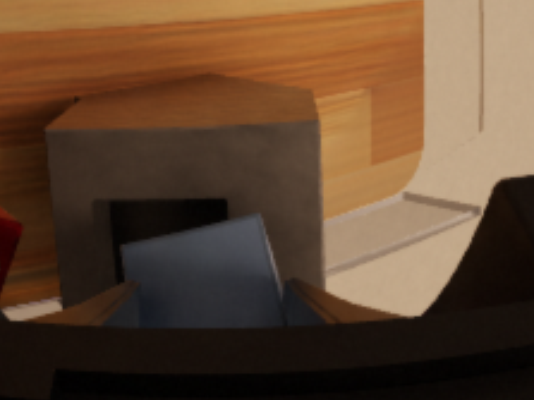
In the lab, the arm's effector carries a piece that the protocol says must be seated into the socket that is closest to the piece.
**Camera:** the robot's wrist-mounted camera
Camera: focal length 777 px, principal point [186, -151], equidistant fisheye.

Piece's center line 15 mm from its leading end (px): [205, 319]
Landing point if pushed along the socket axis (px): [212, 262]
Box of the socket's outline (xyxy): [91, 197, 233, 314]
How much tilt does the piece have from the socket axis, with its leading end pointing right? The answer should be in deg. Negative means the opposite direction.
-3
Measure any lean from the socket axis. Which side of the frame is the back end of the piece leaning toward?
Right
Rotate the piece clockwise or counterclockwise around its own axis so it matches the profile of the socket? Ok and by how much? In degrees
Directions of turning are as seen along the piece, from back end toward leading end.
Clockwise, 12°
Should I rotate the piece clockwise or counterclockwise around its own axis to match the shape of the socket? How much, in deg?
Clockwise, 12°
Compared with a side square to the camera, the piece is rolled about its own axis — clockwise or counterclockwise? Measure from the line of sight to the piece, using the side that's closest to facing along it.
Counterclockwise
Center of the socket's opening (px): [162, 259]
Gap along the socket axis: 1.32 cm
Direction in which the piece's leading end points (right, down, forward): [0.05, 0.11, 0.99]
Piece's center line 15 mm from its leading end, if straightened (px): [201, 318]
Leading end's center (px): [208, 286]
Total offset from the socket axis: 1.13 cm
